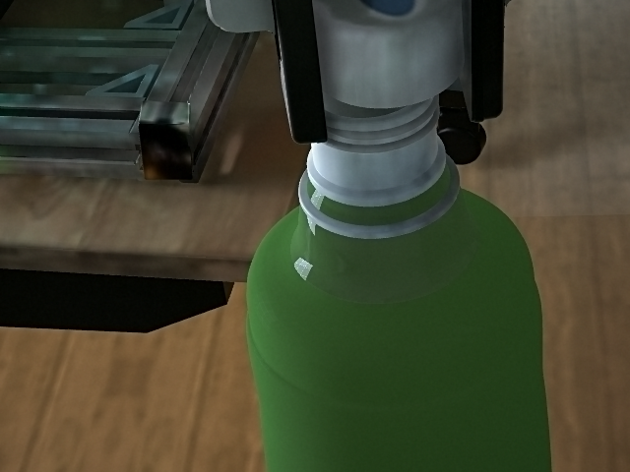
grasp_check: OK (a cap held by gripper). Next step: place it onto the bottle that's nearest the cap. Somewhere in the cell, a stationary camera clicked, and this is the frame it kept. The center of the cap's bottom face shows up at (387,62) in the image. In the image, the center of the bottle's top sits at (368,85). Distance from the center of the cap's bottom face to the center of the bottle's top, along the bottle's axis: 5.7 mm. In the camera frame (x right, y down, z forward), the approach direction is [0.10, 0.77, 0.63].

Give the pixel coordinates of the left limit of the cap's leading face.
(311,69)

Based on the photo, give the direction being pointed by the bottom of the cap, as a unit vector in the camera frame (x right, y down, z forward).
[0.10, 0.74, 0.67]

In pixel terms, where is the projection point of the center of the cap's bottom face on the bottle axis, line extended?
(365,60)

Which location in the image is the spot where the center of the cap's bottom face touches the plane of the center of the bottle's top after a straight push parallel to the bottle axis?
(389,86)

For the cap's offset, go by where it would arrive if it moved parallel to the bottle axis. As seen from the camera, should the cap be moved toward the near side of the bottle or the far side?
far
